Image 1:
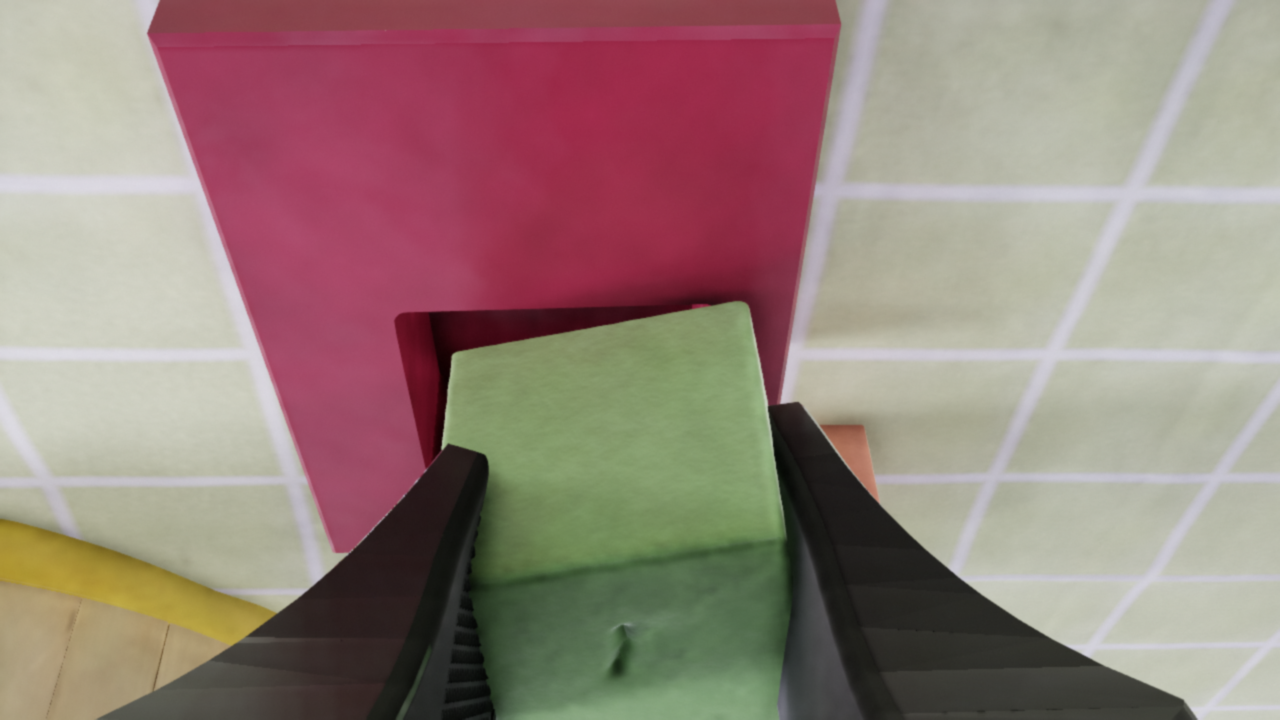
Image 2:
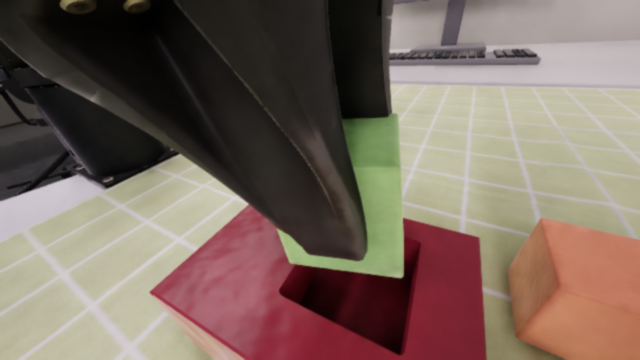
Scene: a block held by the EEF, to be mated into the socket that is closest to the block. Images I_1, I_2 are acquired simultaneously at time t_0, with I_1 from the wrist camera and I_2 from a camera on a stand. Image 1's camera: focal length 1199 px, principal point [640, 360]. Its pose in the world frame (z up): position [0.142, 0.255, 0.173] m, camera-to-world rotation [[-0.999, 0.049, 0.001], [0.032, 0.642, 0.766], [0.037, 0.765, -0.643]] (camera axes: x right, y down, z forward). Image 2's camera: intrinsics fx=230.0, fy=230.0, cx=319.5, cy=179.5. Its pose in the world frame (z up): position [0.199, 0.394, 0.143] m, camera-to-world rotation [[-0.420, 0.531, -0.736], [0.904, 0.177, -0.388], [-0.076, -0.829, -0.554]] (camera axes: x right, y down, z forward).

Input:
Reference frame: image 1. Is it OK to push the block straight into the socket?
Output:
Not yet. Tilt the block's rear end 5° away from the viewer, pivoting on its leading end. Roll it 12° clockwise, as seen from its rear end. Shift the block 0.86 cm to the left and 0.55 cm away from the viewer. Then slide it straight in.
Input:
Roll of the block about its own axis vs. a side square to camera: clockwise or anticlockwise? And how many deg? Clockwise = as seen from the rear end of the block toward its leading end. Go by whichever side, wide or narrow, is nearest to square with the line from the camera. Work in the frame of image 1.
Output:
anticlockwise, 11°
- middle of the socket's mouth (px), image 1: [559, 405]
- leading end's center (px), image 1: [627, 424]
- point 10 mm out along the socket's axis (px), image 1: [559, 467]
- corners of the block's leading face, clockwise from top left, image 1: [446, 349], [748, 298], [785, 489], [527, 528]
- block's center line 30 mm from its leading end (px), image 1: [631, 633]
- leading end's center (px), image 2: [349, 227]
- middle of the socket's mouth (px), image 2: [355, 265]
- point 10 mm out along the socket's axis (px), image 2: [356, 245]
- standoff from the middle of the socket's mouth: 0.75 cm
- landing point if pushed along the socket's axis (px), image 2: [350, 241]
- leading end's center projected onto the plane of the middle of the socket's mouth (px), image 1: [625, 377]
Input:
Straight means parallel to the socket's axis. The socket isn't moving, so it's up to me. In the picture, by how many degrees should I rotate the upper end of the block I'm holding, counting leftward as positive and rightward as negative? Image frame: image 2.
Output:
-5°
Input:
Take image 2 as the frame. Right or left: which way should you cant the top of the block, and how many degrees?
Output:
Right, 5 degrees
